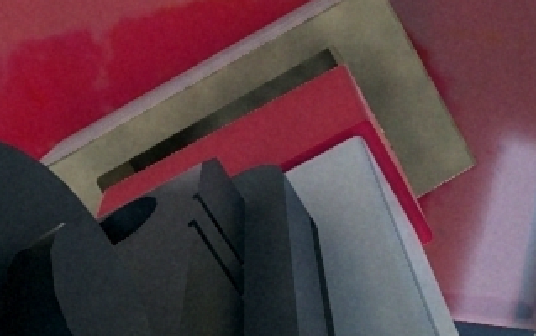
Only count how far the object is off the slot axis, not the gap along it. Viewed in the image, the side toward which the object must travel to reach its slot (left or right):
Left
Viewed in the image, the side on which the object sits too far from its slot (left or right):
Right
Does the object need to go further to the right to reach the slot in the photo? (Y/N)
N
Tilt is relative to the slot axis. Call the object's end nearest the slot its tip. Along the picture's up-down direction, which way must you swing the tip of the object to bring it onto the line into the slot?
Downward
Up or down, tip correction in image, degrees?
Down 12°
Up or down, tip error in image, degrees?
Up 12°
